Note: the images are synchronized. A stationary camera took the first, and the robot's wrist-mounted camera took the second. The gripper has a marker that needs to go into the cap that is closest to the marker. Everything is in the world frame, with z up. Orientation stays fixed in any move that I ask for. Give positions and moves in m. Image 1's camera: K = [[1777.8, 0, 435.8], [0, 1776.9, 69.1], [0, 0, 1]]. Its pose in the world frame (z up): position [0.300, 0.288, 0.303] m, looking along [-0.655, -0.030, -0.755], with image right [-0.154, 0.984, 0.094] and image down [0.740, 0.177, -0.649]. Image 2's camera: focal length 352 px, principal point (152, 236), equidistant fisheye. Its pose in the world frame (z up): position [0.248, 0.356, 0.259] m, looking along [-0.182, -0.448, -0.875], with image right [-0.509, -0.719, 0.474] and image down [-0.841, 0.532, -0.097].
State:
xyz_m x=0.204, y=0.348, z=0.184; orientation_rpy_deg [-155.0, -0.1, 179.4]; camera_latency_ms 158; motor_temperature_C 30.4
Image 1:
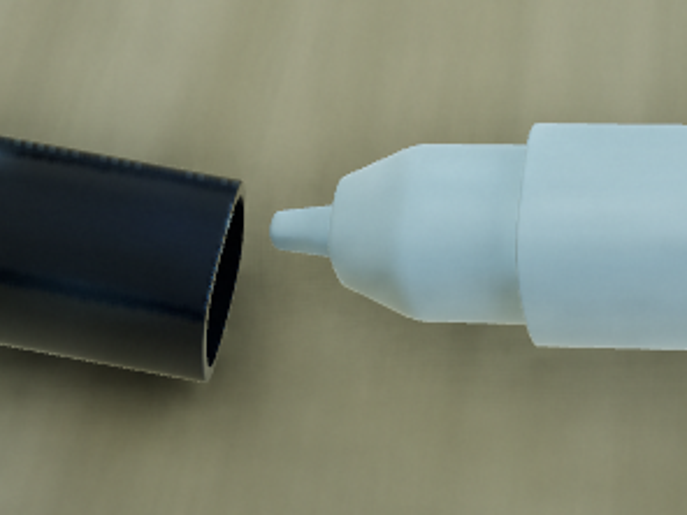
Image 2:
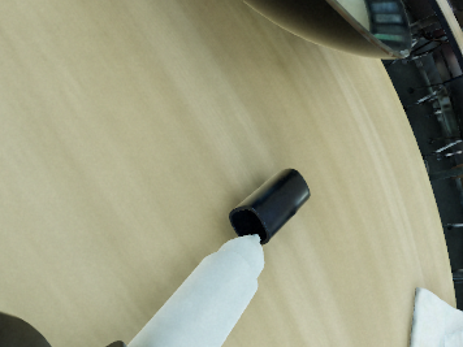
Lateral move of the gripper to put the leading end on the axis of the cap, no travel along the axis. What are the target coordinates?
x=0.207, y=0.348, z=0.179
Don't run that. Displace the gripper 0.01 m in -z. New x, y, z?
x=0.204, y=0.348, z=0.174
